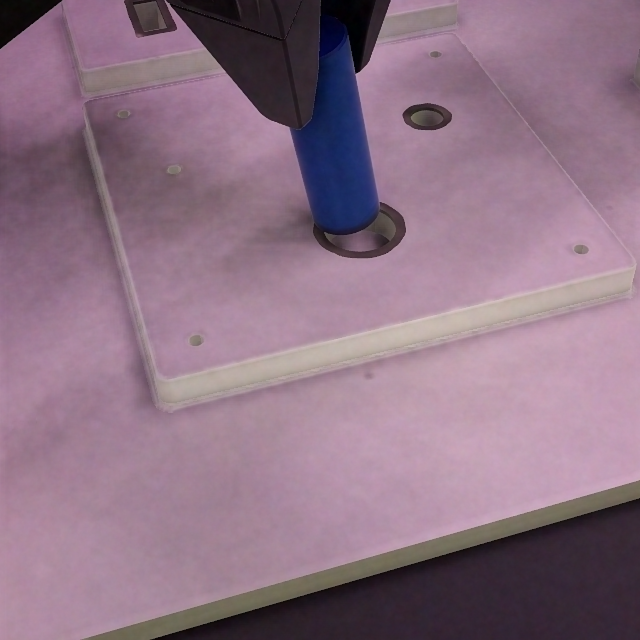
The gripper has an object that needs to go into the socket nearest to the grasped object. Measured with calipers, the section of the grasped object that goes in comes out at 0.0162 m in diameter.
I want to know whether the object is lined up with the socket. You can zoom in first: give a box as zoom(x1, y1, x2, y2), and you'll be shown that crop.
zoom(170, 10, 470, 310)
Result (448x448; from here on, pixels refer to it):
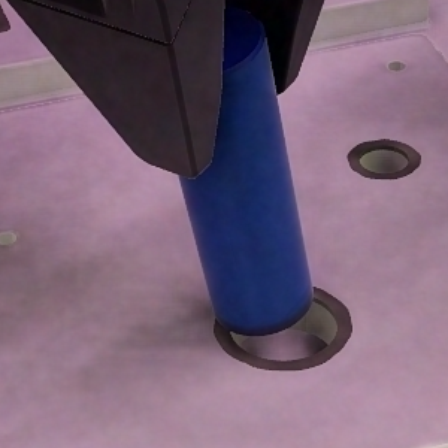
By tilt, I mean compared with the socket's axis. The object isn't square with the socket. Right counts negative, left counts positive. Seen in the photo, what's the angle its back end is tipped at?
8.7°
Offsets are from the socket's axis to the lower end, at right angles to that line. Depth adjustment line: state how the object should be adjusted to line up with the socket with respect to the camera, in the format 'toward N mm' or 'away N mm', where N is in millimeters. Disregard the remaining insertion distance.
toward 2 mm
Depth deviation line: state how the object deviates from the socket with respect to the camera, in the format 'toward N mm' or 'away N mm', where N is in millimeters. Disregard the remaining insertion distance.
away 2 mm
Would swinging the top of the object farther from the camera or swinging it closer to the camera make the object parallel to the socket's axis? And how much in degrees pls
farther, 6.1 deg
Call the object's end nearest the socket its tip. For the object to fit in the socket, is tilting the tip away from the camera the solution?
No
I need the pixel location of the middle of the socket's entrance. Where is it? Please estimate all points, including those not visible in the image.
[283, 325]
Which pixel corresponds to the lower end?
[263, 301]
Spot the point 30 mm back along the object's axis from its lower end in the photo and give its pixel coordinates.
[229, 154]
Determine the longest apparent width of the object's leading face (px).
102 px
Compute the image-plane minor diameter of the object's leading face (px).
71 px
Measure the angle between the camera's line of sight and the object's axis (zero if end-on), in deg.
45.7 deg
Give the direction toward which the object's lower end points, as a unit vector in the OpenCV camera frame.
[0.18, 0.62, 0.76]
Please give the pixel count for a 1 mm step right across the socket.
6.3
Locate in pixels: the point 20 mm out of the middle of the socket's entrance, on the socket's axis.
[283, 221]
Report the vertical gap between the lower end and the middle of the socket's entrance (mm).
3 mm
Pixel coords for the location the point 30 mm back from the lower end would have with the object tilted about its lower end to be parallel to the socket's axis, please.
[261, 138]
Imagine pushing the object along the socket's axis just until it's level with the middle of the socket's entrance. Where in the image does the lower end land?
[263, 316]
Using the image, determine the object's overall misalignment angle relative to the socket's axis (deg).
10.6 deg
